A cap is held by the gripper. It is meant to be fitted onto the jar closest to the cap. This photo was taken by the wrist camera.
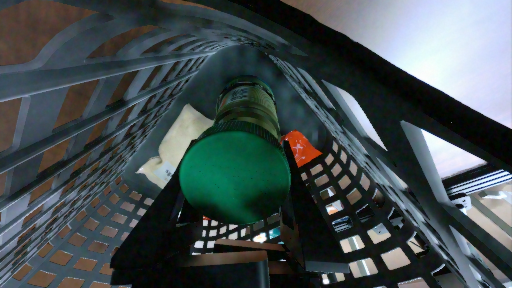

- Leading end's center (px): x=238, y=167
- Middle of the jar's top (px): x=245, y=147
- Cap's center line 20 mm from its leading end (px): x=234, y=184
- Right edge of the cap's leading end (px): x=285, y=172
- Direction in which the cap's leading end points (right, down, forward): [0.00, -0.37, 0.93]
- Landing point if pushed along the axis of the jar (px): x=241, y=140
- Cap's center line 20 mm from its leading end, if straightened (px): x=235, y=191
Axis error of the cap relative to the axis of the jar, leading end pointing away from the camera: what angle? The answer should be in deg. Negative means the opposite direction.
+15.9
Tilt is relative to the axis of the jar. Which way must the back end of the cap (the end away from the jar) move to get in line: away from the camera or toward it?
Away from the camera
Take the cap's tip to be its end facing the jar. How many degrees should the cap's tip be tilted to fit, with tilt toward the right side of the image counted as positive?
-2.1°
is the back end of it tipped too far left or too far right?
left
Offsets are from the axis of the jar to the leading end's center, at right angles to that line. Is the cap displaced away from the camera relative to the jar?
No
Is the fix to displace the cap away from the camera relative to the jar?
Yes
